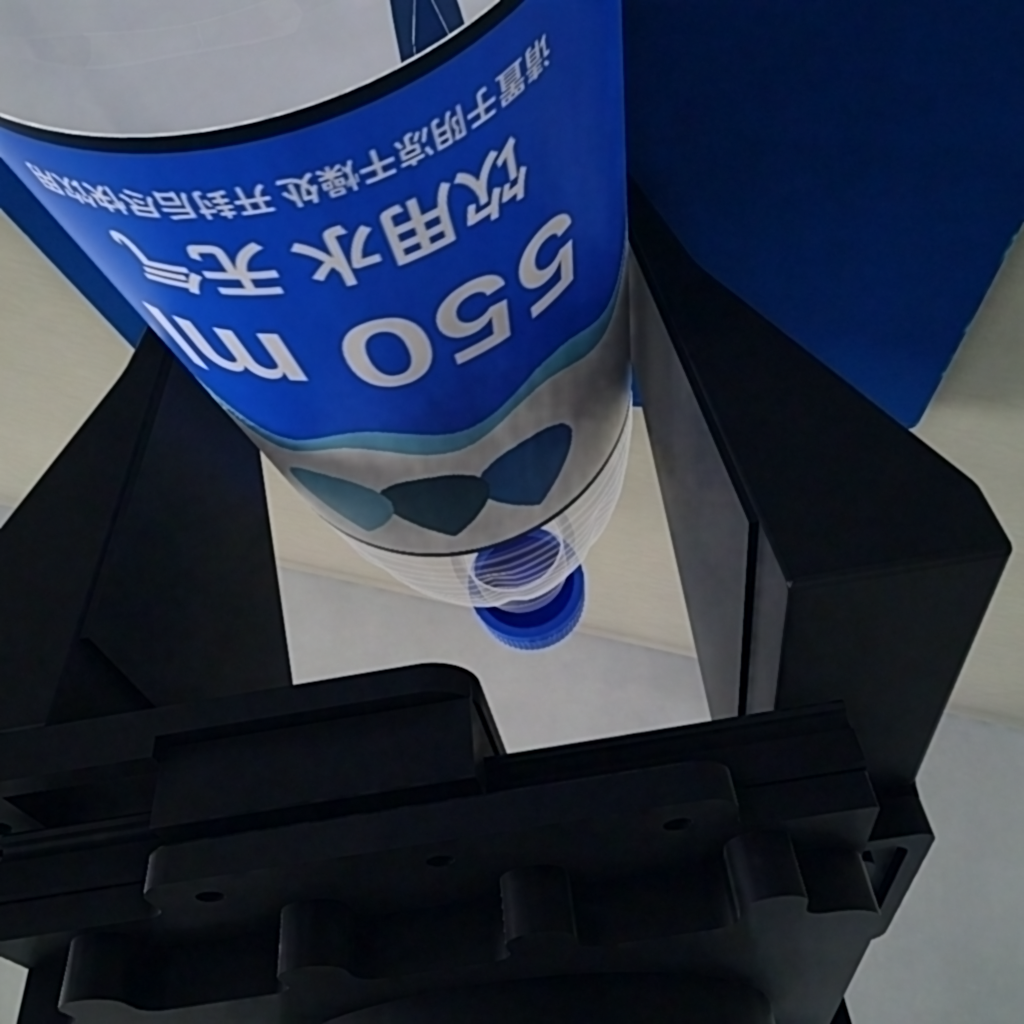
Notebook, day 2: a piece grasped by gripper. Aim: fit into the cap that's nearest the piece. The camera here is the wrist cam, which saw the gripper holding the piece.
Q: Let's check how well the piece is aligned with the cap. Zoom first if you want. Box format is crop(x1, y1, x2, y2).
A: crop(370, 380, 690, 700)
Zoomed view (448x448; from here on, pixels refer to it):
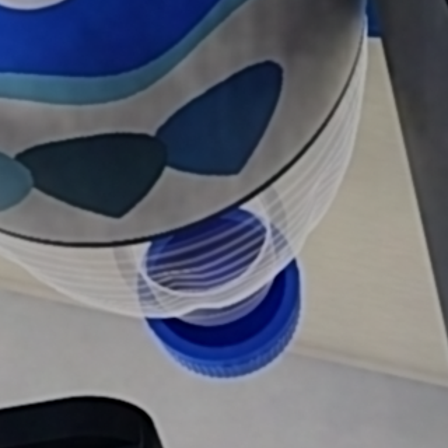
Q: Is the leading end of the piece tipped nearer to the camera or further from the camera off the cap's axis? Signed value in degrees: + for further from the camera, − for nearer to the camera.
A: 1
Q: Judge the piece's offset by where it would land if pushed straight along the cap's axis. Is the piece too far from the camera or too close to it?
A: Too far from the camera, by 3.5 mm.
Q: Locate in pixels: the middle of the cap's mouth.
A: (217, 281)
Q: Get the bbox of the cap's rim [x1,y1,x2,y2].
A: [150, 218, 285, 347]
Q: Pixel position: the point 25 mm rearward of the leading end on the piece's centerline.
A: (192, 217)
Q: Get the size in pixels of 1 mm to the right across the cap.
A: 5.2
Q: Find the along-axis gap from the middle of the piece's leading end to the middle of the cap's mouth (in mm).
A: 1.7 mm
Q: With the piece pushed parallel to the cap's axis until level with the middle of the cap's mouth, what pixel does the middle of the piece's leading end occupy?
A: (211, 265)
